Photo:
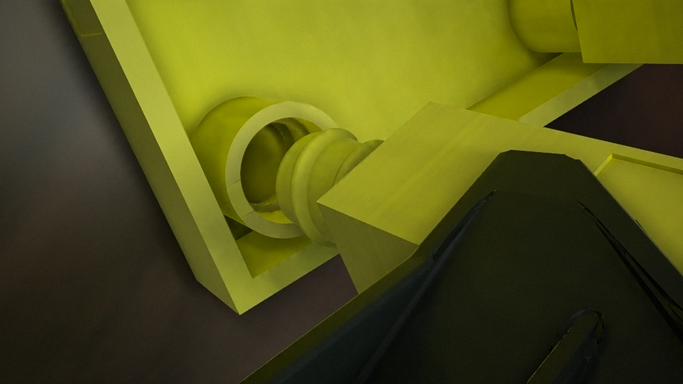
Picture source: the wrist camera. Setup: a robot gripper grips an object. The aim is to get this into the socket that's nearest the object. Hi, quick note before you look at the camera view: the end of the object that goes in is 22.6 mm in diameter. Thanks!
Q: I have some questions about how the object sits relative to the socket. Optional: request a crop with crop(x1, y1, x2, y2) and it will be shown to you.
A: crop(200, 34, 550, 384)
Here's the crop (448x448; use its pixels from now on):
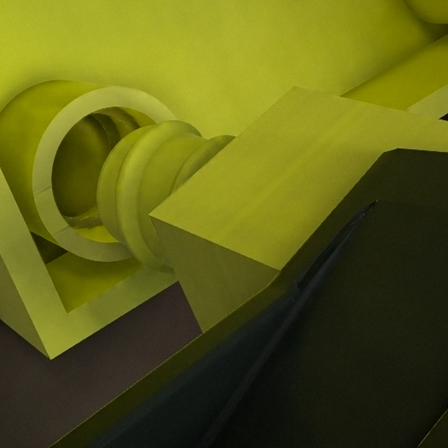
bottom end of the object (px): [145, 185]
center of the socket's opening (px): [115, 175]
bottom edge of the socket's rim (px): [94, 241]
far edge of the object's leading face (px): [187, 197]
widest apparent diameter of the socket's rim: 138 px
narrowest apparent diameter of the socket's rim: 122 px
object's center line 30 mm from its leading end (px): [279, 237]
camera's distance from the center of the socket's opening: 16.6 cm
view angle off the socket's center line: 27 degrees
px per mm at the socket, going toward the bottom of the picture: 5.5
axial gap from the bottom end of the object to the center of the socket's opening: 17 mm
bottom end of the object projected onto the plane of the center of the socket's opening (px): [102, 171]
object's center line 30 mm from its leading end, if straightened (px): [248, 217]
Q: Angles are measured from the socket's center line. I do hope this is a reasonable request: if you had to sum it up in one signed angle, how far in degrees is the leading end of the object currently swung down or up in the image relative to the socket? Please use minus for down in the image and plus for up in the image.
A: +3°
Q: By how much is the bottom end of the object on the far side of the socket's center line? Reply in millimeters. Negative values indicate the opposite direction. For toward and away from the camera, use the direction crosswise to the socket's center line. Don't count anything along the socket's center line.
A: -3
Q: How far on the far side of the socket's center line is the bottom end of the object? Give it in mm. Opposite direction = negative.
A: -3
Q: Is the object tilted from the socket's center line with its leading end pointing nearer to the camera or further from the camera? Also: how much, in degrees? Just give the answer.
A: nearer, 13 degrees
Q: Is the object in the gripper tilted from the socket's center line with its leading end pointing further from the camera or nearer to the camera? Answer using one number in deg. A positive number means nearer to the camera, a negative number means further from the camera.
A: 13
